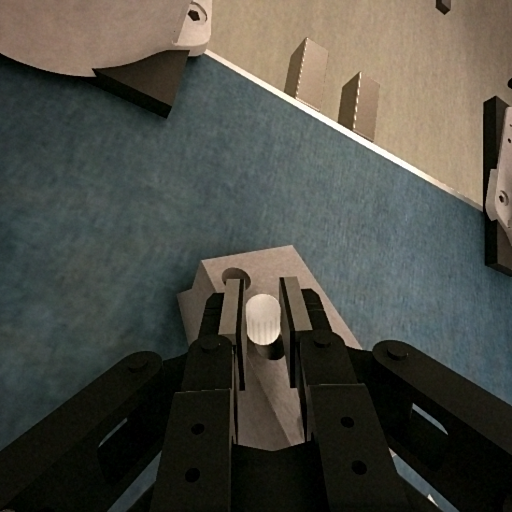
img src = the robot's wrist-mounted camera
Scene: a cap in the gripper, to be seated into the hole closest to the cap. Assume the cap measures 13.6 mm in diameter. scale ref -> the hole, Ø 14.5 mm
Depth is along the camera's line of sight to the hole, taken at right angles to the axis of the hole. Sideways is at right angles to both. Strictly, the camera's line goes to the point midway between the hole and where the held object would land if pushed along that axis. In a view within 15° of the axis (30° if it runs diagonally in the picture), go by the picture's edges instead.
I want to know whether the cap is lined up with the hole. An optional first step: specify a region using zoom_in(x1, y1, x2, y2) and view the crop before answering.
zoom_in(180, 270, 290, 380)
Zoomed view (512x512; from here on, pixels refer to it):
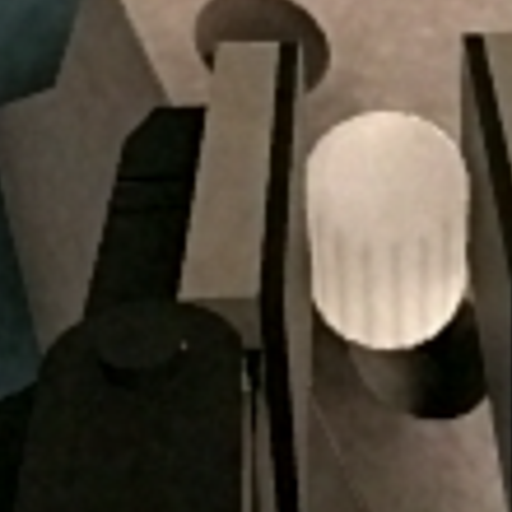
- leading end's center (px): (387,286)
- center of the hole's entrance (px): (423,345)
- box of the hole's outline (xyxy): [348, 275, 497, 420]
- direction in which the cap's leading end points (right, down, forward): [0.03, 0.67, 0.74]
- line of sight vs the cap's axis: 30°
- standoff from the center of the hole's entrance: 0.4 cm
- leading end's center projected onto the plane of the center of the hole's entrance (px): (372,310)
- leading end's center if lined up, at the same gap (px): (439,322)
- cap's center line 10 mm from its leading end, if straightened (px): (425,227)
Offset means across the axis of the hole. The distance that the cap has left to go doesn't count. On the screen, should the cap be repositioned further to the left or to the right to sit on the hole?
It should be repositioned further to the right.
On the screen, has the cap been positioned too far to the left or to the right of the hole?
It has been positioned too far to the left.
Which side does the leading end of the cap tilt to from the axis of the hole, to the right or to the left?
right
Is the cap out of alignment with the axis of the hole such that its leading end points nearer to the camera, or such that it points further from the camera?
further
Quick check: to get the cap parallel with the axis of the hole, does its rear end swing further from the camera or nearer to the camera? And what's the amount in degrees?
11° further
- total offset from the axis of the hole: 0.6 cm
